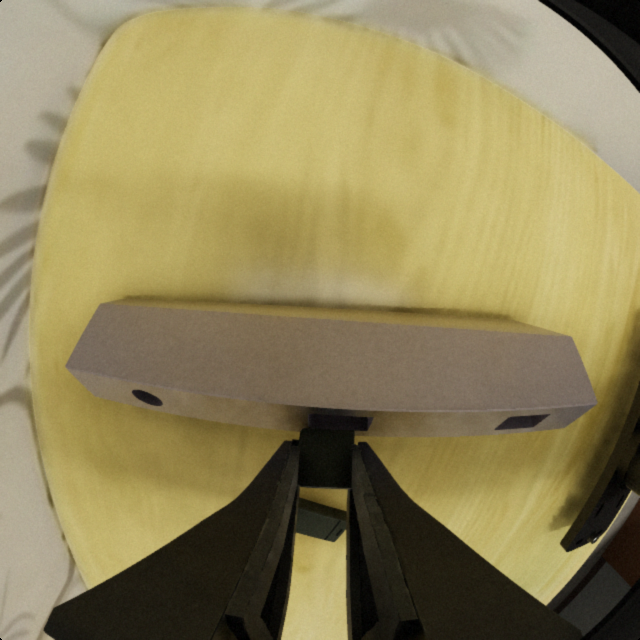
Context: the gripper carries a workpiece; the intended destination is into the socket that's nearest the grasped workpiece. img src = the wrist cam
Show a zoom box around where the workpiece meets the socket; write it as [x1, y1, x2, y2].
[250, 390, 390, 530]
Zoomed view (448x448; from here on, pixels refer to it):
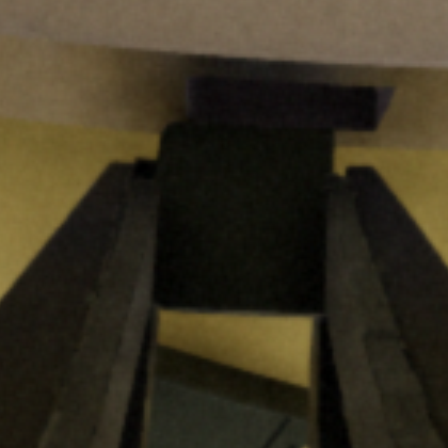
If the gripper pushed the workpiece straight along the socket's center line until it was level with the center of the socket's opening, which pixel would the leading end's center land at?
[247, 127]
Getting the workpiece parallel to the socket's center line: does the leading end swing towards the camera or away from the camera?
Away
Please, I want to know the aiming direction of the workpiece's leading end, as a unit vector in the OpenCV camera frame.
[0.06, -0.82, 0.57]
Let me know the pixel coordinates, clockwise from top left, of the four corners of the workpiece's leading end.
[161, 118], [334, 126], [324, 148], [166, 140]
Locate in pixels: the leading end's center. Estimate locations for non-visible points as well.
[246, 134]
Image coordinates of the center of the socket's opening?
[286, 105]
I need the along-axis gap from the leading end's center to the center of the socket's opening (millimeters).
0.8 mm
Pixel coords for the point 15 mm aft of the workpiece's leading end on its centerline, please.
[238, 286]
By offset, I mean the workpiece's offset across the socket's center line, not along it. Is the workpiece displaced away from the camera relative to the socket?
Yes
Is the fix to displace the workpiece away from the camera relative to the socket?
No
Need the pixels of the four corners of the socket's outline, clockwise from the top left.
[185, 74], [396, 87], [376, 131], [186, 120]
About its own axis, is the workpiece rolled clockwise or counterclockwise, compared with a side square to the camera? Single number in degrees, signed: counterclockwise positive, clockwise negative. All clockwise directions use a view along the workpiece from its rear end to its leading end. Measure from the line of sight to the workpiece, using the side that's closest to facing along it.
-1
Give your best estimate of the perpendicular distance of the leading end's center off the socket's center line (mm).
7.3 mm
